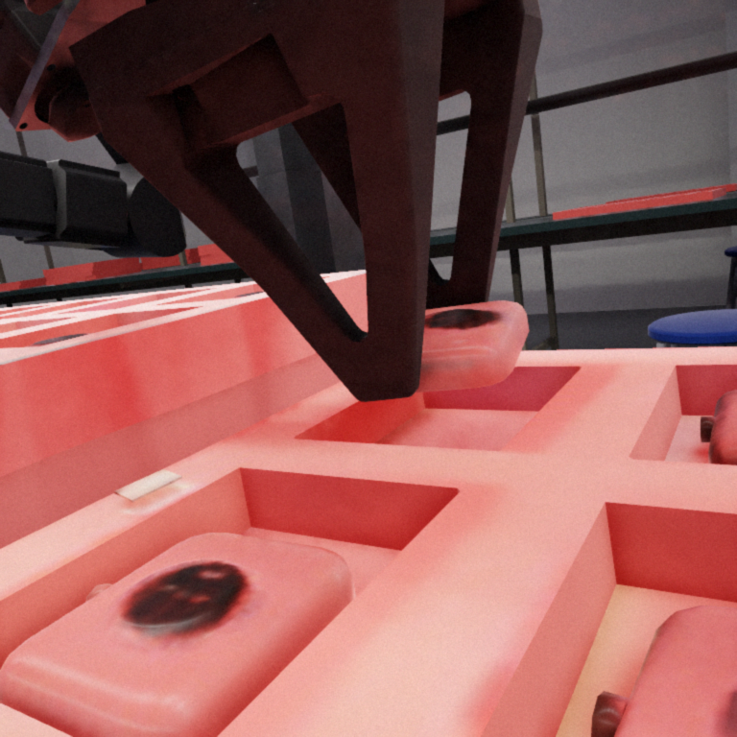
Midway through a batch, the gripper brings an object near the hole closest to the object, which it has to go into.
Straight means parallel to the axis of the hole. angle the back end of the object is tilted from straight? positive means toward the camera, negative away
+5.1°

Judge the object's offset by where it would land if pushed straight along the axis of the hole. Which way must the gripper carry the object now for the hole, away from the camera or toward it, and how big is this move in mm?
Toward the camera, 2.8 mm.

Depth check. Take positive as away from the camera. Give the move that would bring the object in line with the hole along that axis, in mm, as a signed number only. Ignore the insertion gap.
-2.8

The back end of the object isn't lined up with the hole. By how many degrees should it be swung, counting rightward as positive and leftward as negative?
+3.4°

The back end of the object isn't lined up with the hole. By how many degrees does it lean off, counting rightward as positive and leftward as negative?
-3.4°

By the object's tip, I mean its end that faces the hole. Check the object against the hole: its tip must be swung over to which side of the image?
Left

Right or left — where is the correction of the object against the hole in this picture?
Left
